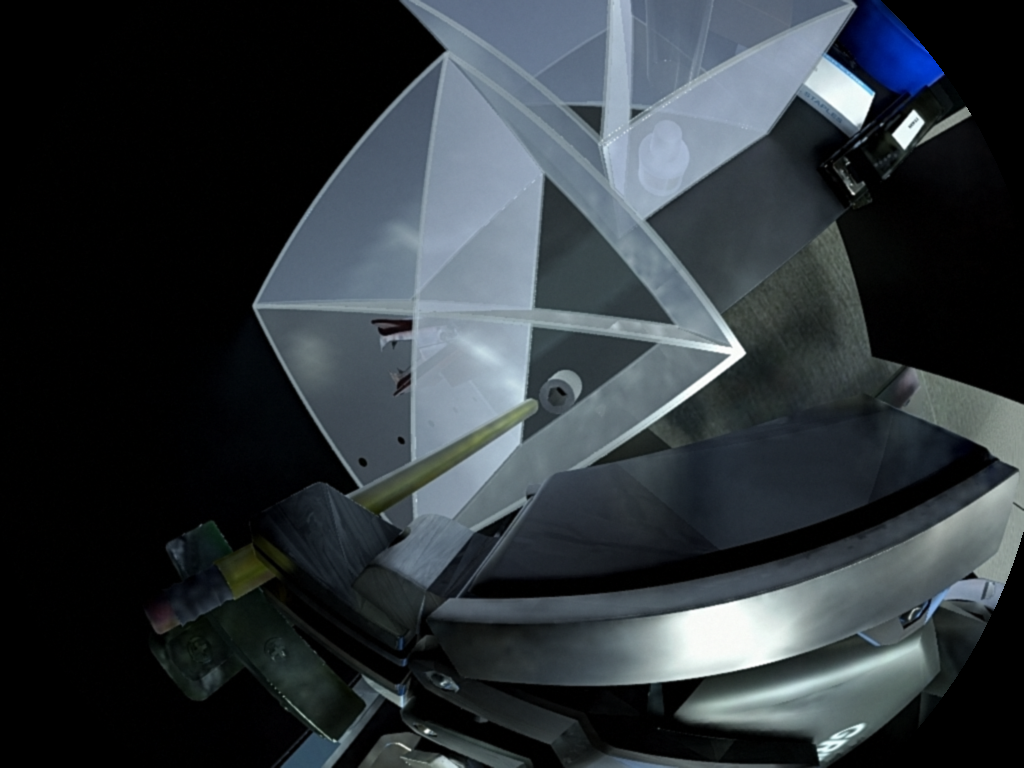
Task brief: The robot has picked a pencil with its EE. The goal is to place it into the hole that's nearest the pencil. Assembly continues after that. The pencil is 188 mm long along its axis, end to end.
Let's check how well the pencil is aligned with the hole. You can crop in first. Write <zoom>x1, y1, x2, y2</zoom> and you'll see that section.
<zoom>510, 350, 610, 450</zoom>
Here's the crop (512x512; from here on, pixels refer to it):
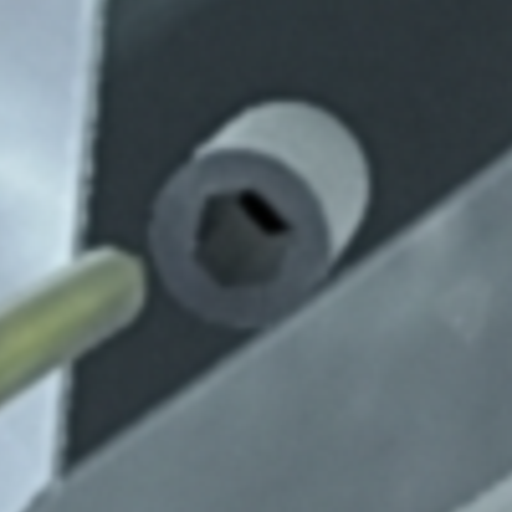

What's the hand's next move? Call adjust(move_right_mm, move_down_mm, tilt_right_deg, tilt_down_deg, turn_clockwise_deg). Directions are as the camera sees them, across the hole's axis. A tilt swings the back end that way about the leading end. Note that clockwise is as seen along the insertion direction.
adjust(3.1, 5.0, 6, 2, 0)

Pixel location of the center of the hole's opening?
(238, 239)

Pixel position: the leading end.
(148, 261)

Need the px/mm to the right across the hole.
7.9

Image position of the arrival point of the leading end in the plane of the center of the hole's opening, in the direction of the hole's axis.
(214, 197)

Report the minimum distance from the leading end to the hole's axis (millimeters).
5.9 mm
